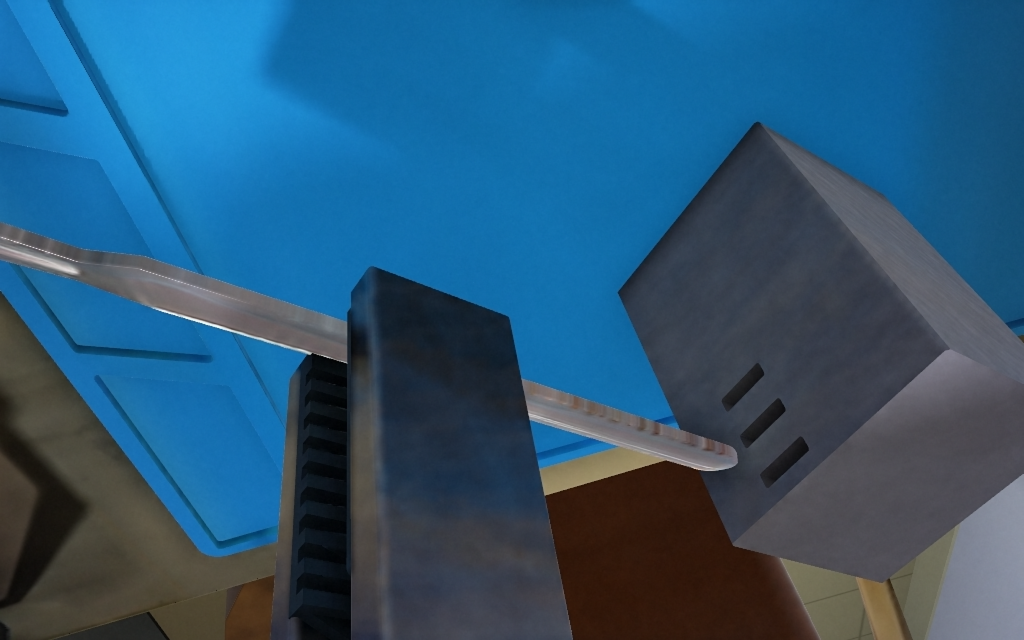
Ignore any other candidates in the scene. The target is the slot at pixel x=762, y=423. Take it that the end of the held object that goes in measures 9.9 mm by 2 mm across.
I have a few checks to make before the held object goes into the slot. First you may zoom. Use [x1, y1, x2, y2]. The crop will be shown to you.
[530, 300, 820, 590]
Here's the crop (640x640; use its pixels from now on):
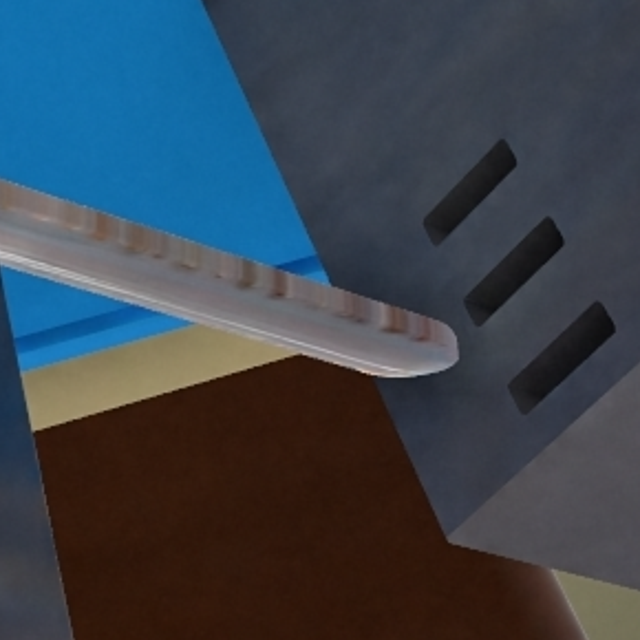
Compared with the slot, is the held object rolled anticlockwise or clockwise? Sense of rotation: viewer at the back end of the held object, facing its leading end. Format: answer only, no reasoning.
clockwise
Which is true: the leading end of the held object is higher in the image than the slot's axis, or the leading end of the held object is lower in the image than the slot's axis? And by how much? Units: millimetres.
9.2 mm lower
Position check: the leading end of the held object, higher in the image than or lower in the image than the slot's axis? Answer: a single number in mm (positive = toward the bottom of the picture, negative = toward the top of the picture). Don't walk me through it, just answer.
9.2
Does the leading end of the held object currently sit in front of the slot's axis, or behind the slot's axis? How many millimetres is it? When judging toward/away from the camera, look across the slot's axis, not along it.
2.0 mm behind
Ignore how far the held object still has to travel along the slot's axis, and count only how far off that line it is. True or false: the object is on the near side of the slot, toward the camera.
False
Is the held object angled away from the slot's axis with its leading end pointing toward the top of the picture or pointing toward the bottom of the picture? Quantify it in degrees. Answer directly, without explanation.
0.1° up
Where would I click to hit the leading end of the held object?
x=440, y=361
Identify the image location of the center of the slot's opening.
x=512, y=272
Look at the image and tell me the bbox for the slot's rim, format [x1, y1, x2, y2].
[461, 213, 566, 329]
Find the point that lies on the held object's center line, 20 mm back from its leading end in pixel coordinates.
x=265, y=307
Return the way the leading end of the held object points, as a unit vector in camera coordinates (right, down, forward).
[0.82, 0.30, 0.48]
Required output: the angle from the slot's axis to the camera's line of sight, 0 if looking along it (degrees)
44.6
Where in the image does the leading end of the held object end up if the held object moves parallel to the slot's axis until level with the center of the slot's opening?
x=464, y=368
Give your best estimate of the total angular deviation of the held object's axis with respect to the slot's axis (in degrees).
0.7
